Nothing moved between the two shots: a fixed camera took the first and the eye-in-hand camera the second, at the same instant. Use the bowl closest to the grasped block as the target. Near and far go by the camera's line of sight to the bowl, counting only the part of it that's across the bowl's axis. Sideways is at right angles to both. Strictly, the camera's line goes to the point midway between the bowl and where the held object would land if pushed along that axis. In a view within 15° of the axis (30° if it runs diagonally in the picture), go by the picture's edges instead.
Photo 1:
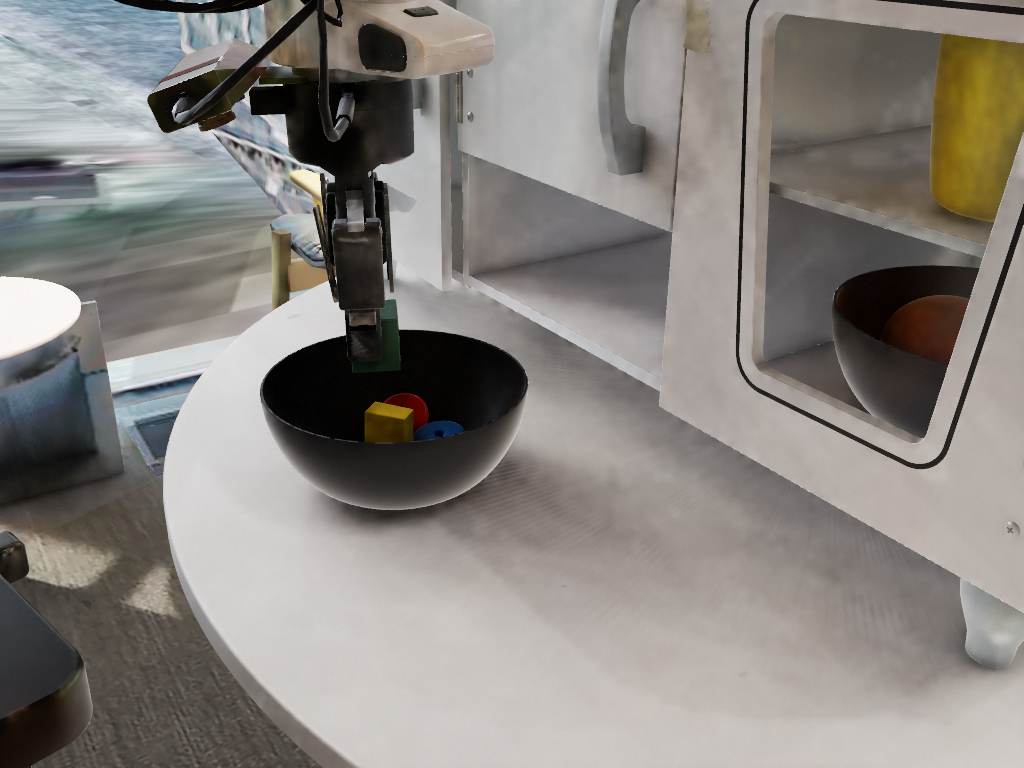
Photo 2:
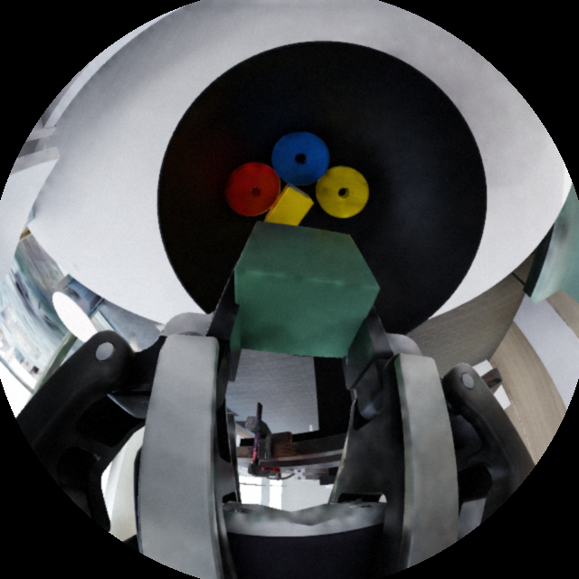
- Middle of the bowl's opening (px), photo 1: x=395, y=380
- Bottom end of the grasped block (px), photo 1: x=376, y=360
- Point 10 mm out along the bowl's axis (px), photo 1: x=395, y=365
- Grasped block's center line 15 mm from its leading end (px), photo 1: x=374, y=339
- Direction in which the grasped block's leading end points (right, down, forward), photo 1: [0.00, 0.91, 0.42]
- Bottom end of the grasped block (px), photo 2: x=298, y=260
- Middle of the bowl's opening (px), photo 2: x=345, y=236
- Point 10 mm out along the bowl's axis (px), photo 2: x=351, y=246
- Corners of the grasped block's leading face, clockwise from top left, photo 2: x=256, y=219, x=350, y=234, x=331, y=294, x=252, y=285
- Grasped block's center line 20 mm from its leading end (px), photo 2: x=299, y=290
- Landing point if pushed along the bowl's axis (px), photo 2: x=297, y=254
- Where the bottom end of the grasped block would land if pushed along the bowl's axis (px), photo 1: x=376, y=368

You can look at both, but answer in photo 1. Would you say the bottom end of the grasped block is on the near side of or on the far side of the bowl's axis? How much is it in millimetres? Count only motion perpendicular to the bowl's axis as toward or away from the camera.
18.9 mm to the far side

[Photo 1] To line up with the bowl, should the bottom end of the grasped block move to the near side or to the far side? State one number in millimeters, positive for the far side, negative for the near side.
-18.9

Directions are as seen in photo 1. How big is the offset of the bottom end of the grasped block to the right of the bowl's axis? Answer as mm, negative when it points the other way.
-12.0

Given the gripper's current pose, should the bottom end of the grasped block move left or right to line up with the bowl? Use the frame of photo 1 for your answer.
Right
